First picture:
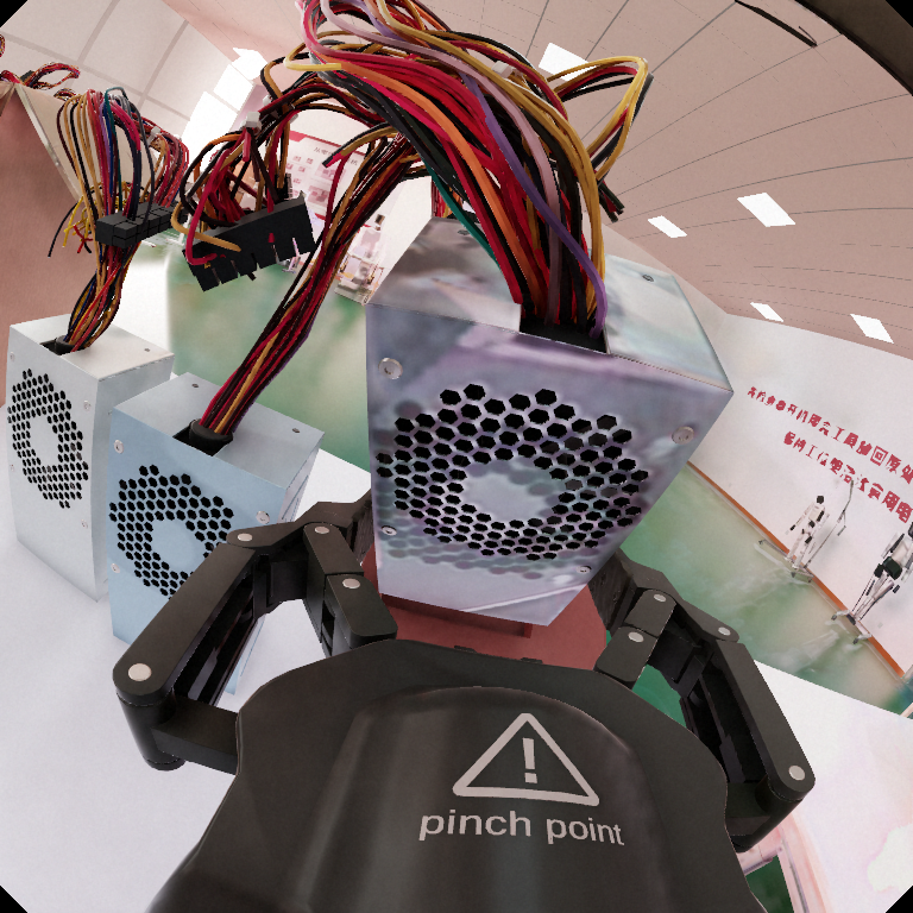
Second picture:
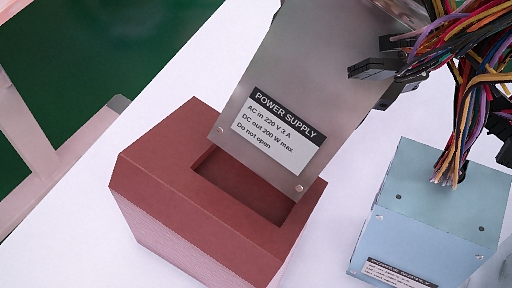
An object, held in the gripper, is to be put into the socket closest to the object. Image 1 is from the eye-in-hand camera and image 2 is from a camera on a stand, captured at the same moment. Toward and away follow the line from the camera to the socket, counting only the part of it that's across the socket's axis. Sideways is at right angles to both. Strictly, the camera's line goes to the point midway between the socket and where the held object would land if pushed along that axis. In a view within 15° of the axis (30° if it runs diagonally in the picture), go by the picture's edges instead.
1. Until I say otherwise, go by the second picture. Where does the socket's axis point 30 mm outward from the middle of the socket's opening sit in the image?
(265, 151)

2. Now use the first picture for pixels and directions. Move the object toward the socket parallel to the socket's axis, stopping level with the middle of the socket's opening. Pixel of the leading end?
(463, 577)

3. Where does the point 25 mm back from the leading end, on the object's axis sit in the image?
(482, 530)

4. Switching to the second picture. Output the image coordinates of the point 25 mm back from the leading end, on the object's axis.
(281, 129)

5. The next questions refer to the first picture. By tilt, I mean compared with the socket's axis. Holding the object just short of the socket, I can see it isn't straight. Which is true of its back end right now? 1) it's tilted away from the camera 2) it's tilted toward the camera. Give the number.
2

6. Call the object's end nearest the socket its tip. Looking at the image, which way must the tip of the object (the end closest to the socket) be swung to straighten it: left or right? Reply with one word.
left

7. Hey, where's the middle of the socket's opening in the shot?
(465, 571)

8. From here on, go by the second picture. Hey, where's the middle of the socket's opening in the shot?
(251, 176)

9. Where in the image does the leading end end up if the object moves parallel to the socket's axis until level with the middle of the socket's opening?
(253, 174)

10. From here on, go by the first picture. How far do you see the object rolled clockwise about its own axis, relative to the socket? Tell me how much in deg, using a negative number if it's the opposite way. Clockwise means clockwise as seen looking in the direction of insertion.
0

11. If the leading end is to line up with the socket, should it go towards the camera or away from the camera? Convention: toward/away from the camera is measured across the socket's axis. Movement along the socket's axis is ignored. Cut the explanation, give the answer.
away

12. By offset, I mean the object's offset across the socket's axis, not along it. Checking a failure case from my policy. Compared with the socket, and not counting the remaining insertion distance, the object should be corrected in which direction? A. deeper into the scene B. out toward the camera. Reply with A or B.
A

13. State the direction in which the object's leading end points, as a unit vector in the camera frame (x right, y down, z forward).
[-0.12, 0.64, 0.76]

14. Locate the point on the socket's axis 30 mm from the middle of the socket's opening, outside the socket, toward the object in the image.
(477, 544)

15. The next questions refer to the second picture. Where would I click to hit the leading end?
(266, 151)

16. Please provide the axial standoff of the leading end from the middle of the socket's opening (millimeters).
26.7

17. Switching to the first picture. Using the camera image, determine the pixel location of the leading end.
(473, 554)

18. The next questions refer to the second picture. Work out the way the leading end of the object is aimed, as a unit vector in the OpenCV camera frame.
[-0.46, 0.70, 0.55]
